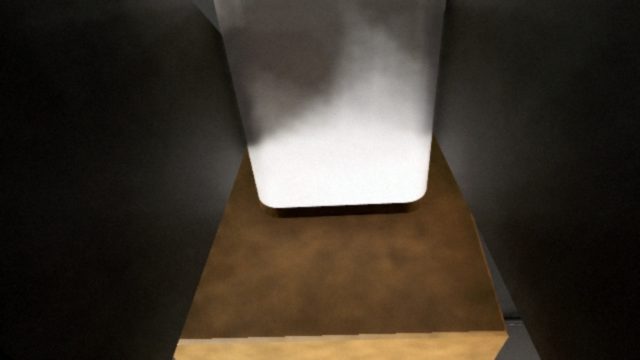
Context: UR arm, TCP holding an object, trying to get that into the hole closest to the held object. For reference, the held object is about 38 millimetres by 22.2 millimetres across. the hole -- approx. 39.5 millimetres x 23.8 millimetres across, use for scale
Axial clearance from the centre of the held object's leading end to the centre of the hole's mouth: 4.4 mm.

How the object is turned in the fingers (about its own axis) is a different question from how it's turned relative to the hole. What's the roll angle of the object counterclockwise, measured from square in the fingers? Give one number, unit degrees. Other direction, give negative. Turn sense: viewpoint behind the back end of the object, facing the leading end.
-1

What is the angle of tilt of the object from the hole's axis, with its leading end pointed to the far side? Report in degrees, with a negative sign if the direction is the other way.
-8

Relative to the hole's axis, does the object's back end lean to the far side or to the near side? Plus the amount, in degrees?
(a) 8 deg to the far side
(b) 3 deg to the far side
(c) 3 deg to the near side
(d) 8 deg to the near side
a

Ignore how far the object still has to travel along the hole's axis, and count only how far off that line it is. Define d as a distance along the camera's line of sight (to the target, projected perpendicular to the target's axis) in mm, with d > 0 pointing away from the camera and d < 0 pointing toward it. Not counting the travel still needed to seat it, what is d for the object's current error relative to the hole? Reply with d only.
-3

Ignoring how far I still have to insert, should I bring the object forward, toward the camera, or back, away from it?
I should bring it back.
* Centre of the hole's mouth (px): [341, 177]
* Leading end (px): [341, 173]
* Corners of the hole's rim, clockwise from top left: [266, 148], [414, 141], [429, 212], [257, 219]
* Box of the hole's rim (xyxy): [257, 141, 429, 219]
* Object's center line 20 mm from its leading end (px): [336, 98]
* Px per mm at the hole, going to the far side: 3.0
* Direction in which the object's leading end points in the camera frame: [0.08, 0.76, 0.64]
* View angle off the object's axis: 51 deg
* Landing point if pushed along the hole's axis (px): [341, 185]
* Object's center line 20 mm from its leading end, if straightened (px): [338, 106]
